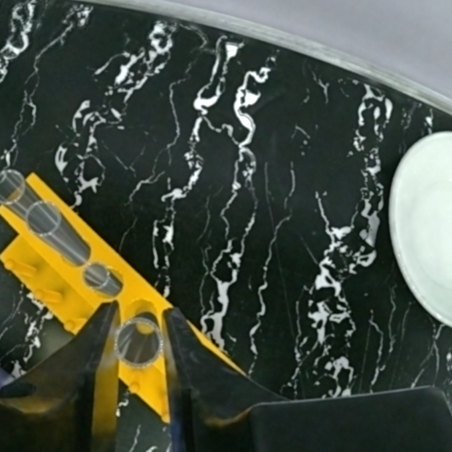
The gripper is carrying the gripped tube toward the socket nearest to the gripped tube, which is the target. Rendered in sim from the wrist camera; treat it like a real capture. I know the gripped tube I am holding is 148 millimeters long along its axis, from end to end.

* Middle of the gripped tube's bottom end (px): [146, 322]
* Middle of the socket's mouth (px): [140, 314]
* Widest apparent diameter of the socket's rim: 32 px
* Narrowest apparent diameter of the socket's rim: 31 px
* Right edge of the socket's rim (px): [157, 314]
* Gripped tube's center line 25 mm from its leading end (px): [145, 324]
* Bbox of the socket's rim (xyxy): [125, 298, 156, 330]
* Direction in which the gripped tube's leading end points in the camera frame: [-0.03, 0.08, 1.00]
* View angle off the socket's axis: 2 degrees
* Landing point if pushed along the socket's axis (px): [147, 322]
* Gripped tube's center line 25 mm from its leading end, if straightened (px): [145, 323]

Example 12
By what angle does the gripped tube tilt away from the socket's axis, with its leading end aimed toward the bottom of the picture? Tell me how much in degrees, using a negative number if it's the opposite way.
-1

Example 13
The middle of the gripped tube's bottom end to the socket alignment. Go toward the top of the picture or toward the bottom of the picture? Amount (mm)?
5.3 mm up

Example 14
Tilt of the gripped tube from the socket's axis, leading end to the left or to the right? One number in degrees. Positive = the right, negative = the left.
0
